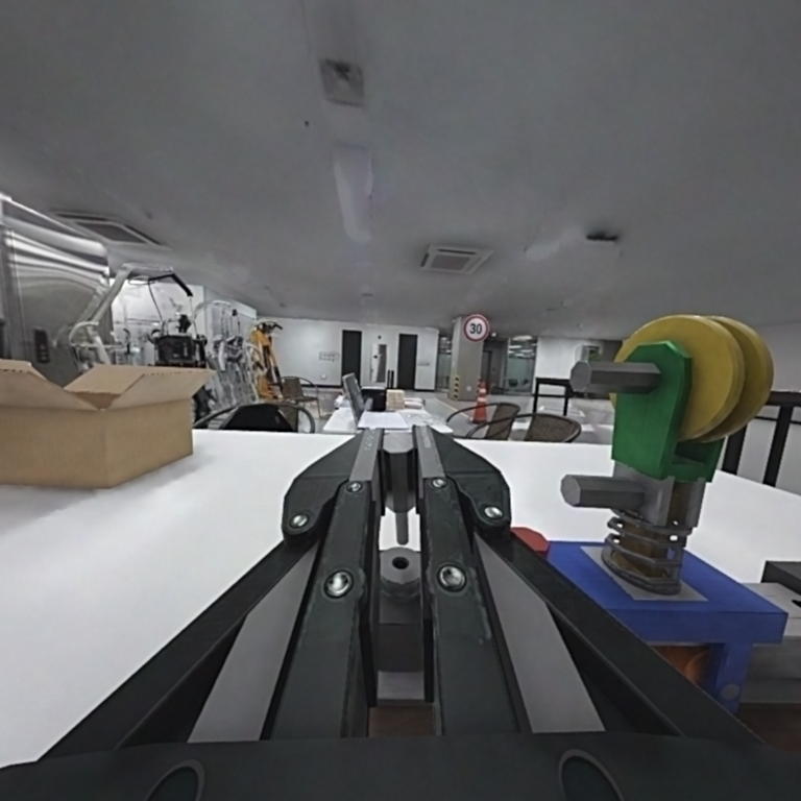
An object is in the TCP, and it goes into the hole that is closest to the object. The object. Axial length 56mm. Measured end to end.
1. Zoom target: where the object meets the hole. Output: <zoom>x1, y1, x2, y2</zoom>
<zoom>330, 480, 460, 610</zoom>
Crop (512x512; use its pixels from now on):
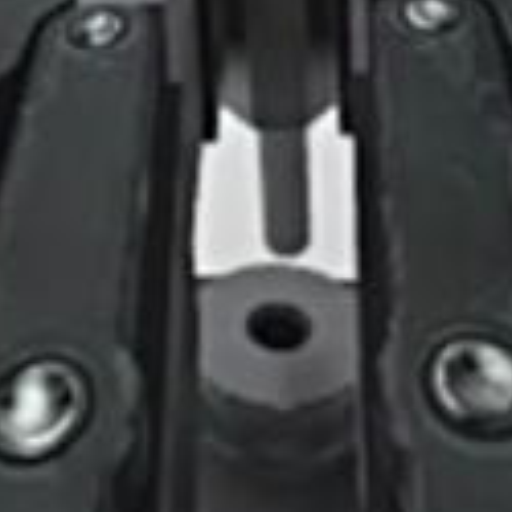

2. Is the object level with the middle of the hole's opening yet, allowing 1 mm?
no

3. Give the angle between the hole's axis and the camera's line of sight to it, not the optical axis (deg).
51°

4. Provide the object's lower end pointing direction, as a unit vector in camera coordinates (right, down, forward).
[0.04, 0.91, 0.42]

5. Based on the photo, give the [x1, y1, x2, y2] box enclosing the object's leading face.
[262, 218, 312, 264]

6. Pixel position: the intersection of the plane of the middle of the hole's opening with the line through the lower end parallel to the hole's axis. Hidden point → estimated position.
(282, 343)

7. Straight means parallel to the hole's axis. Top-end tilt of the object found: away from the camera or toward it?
The top end is tilted 18° toward the camera.

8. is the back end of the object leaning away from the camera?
no

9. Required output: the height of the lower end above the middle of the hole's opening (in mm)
13.4 mm

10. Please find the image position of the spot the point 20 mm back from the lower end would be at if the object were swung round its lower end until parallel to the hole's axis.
(296, 83)

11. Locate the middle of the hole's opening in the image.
(278, 326)

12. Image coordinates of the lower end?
(287, 241)

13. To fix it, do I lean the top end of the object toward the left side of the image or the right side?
Right side

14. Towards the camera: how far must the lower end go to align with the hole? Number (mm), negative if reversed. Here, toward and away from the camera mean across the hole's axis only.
-2.7
